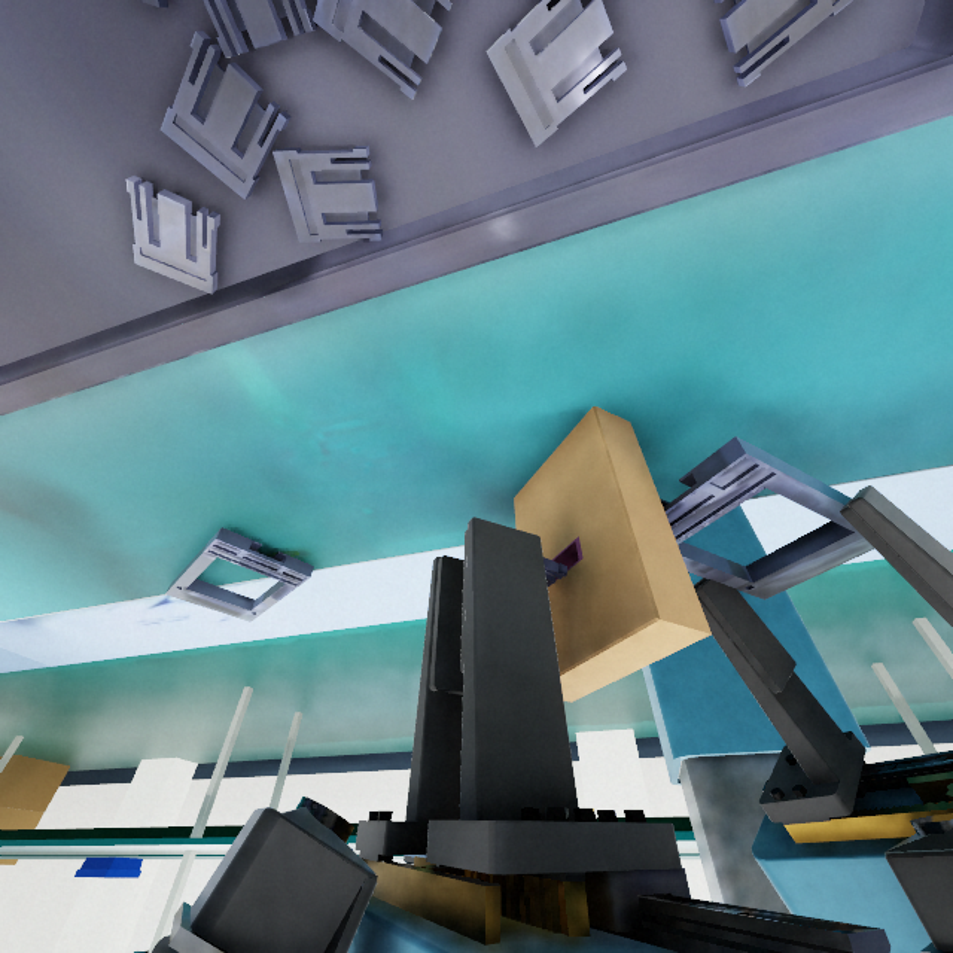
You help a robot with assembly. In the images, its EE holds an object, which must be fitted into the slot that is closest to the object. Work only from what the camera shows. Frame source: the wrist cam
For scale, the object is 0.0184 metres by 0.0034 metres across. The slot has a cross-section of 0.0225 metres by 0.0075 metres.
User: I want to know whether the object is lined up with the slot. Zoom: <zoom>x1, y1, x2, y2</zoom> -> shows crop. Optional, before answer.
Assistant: <zoom>480, 520, 630, 670</zoom>
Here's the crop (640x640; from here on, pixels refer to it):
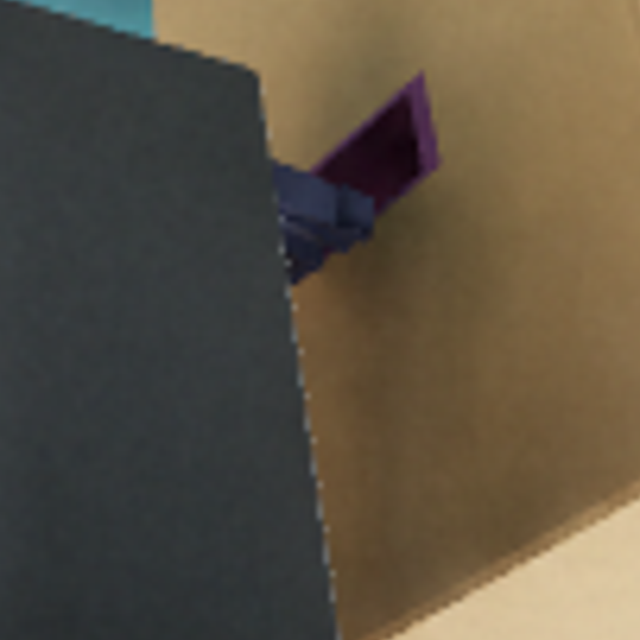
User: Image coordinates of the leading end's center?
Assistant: (303, 260)
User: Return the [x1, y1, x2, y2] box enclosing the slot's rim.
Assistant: [253, 90, 423, 303]
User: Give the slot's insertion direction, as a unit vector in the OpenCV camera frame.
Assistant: [0.89, 0.32, 0.32]
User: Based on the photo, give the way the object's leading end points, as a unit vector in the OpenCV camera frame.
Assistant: [0.87, 0.42, 0.25]
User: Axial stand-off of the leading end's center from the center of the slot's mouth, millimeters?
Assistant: 3 mm
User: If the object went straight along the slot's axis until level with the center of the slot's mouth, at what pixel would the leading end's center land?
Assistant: (330, 268)
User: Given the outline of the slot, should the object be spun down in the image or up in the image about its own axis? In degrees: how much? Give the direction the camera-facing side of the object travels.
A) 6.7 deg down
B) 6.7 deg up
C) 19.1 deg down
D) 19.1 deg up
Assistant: B
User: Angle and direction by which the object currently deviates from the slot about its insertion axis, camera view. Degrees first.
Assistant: 6.7° clockwise
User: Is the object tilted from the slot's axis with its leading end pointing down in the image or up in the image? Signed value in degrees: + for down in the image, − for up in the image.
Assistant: +6.3
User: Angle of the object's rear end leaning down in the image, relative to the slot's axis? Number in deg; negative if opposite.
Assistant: -6.3
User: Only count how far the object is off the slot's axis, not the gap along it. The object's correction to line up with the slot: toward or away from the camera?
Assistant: Away
